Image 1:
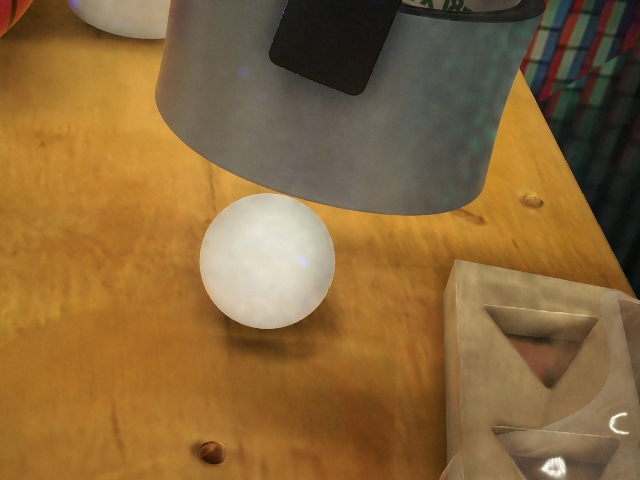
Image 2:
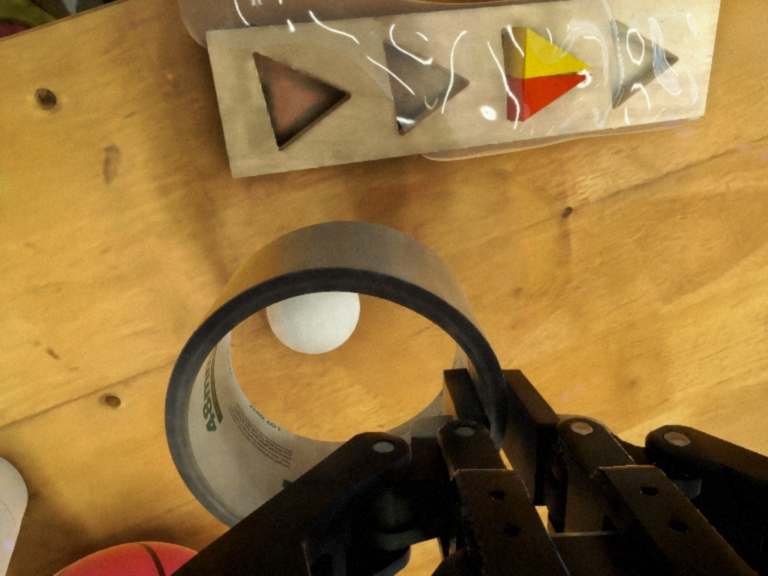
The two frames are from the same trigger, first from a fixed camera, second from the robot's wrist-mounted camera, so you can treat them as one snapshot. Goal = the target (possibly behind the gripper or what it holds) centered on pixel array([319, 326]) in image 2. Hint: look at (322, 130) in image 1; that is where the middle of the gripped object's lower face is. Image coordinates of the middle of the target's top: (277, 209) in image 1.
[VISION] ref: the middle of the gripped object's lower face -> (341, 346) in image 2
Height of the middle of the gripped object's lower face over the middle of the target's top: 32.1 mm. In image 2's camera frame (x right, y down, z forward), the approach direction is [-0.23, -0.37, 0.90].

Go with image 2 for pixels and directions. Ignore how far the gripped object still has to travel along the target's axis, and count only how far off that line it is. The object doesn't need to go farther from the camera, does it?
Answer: Yes, it does.
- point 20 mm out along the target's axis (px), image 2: (326, 350)

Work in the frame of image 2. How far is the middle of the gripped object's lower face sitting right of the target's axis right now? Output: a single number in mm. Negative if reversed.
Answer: +5.7

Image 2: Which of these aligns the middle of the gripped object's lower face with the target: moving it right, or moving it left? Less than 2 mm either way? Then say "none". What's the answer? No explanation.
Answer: left
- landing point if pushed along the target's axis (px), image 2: (328, 308)
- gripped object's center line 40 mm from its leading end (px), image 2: (335, 409)
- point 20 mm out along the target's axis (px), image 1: (289, 152)
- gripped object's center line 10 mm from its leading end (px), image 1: (331, 95)

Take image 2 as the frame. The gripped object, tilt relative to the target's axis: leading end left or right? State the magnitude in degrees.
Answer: right, 11°

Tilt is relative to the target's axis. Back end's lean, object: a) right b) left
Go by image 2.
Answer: b
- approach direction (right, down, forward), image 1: [-0.18, 0.76, 0.62]

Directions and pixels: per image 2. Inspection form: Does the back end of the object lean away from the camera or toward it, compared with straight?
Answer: The back end leans 5° toward the camera.
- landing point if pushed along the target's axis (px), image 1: (301, 224)

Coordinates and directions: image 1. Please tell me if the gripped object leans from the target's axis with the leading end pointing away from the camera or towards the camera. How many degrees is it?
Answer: towards, 12°
